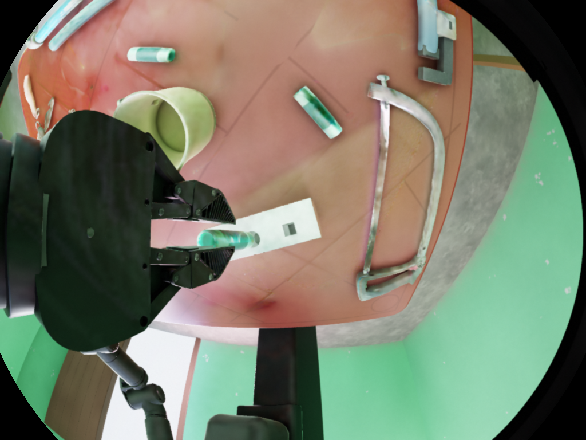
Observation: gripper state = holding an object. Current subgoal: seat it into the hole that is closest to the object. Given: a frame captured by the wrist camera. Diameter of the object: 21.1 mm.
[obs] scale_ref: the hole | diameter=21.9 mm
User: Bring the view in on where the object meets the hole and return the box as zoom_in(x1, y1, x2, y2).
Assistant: zoom_in(200, 200, 300, 300)
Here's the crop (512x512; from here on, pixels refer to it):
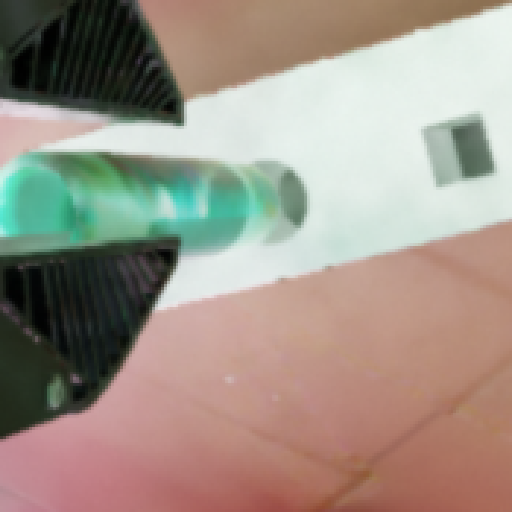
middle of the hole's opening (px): (267, 202)
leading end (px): (240, 206)
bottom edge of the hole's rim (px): (275, 244)
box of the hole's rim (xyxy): [228, 159, 307, 244]
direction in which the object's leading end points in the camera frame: [0.16, 0.07, 0.99]
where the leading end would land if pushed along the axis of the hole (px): (281, 199)
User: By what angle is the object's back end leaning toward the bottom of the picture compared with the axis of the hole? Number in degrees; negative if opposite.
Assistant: -3
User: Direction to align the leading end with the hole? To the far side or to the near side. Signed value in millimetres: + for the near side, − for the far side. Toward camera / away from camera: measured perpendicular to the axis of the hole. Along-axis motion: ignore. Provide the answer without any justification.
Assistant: -3.9
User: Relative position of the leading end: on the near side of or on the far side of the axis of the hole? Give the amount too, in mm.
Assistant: near side, 3.9 mm
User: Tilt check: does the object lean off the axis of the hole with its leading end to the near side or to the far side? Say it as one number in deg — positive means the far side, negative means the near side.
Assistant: +1
